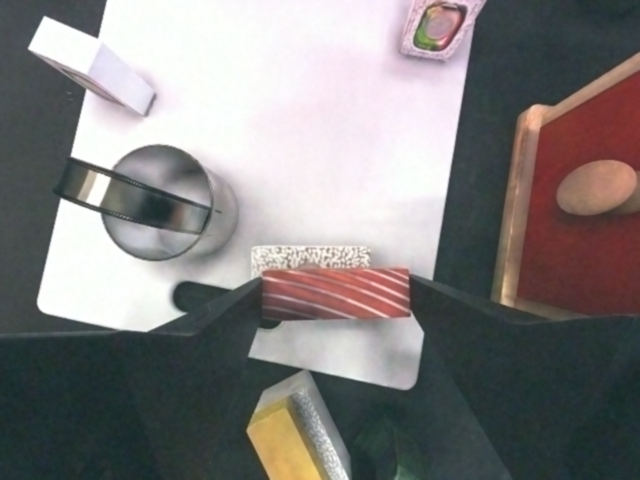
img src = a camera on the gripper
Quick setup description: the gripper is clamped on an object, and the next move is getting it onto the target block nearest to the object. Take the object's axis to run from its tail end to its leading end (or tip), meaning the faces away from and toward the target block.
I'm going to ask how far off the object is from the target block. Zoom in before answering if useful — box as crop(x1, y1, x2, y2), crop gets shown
crop(230, 130, 580, 480)
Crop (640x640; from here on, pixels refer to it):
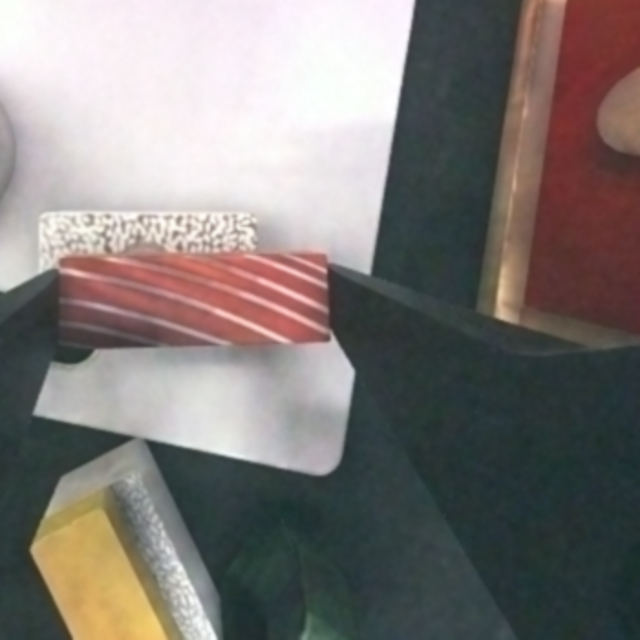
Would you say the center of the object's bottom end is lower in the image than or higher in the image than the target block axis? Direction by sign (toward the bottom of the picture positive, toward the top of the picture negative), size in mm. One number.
5.7
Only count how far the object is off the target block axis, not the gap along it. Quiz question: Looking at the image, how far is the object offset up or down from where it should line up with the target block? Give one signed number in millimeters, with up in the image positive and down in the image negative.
-5.7 mm
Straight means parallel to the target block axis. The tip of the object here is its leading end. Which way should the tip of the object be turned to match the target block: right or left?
Right
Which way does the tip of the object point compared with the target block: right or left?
Left
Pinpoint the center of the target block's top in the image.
(147, 270)
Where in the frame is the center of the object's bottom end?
(191, 292)
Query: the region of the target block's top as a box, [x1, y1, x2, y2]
[36, 211, 260, 331]
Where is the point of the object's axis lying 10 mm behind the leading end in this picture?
(196, 299)
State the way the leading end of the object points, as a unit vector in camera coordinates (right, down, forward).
[-0.05, 0.05, 1.00]
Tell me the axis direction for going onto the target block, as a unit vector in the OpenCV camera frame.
[0.03, 0.04, 1.00]
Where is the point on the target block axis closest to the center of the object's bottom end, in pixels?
(146, 273)
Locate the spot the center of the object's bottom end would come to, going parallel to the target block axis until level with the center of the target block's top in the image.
(191, 289)
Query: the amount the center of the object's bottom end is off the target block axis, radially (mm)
15.1 mm
